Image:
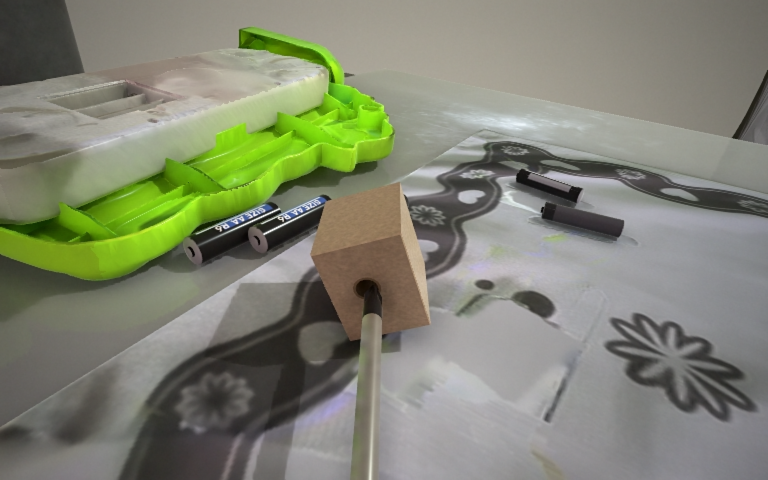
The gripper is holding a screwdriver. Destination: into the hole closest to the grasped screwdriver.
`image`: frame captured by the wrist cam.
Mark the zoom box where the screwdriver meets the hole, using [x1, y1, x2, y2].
[320, 240, 420, 340]
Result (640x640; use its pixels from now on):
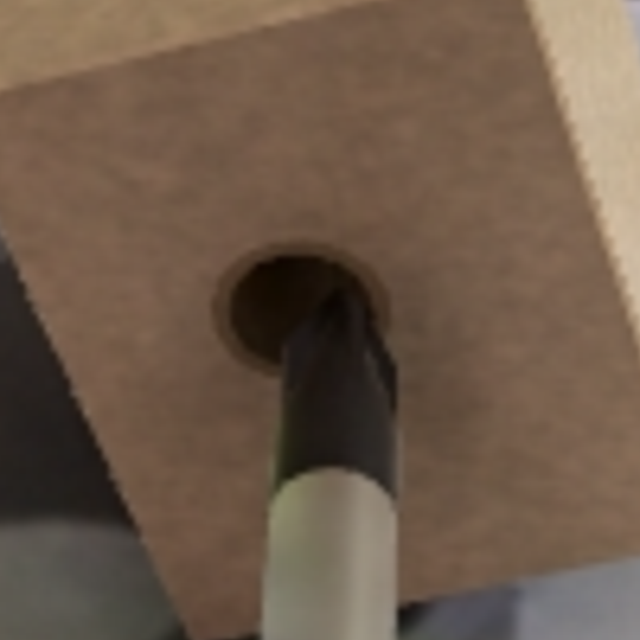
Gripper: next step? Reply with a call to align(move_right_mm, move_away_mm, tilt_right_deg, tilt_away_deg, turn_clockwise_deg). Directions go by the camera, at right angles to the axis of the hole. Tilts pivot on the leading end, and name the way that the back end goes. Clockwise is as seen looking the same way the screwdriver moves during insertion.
align(-2.2, 1.7, -1, 0, 0)
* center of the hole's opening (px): (301, 312)
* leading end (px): (343, 299)
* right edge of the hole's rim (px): (375, 318)
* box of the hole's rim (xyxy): [228, 254, 373, 369]
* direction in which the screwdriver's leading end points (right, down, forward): [0.01, -0.53, 0.85]
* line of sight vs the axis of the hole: 38.4°
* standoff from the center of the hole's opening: 0.7 mm
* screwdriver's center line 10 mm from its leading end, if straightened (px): (335, 421)
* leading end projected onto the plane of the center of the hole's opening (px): (344, 291)
